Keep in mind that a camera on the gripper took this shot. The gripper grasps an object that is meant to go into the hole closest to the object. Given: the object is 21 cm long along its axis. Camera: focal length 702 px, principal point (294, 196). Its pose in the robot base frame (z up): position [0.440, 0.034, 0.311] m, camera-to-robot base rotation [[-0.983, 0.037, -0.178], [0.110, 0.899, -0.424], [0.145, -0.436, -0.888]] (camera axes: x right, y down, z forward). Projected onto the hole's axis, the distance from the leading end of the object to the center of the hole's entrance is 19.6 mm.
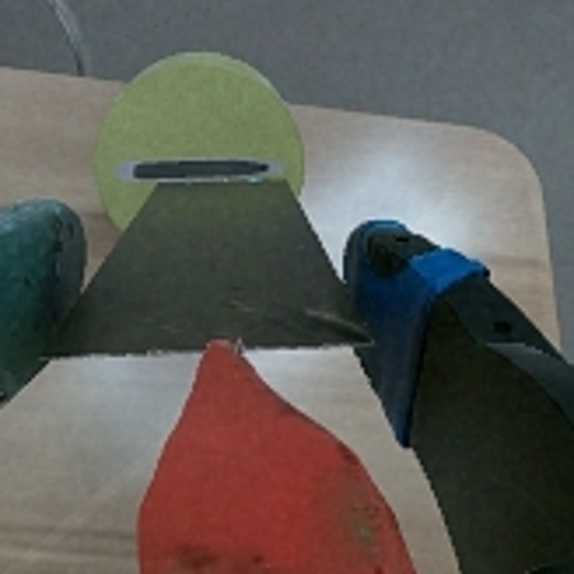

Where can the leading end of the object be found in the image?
(222, 181)

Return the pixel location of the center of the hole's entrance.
(201, 169)

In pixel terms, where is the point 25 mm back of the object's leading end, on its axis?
(223, 193)

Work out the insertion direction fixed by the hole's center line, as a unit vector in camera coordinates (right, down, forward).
[-0.11, -0.30, 0.95]

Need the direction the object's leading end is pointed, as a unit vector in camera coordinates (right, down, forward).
[-0.11, -0.16, 0.98]

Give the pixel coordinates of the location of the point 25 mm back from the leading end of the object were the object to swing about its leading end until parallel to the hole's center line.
(223, 204)

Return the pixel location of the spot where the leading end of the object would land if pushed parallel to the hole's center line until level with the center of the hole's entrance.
(221, 166)

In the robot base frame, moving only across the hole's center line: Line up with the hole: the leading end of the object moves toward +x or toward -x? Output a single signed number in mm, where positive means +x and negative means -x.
8

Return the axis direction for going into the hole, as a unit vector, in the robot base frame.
[-0.07, -0.68, -0.73]

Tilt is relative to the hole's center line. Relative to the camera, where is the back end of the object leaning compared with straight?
Toward the camera

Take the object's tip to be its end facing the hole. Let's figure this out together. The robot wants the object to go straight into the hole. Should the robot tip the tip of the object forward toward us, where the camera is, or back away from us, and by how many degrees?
Forward toward us, 8 degrees.

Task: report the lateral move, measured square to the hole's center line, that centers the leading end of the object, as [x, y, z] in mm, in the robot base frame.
[7.6, 0.2, -0.9]
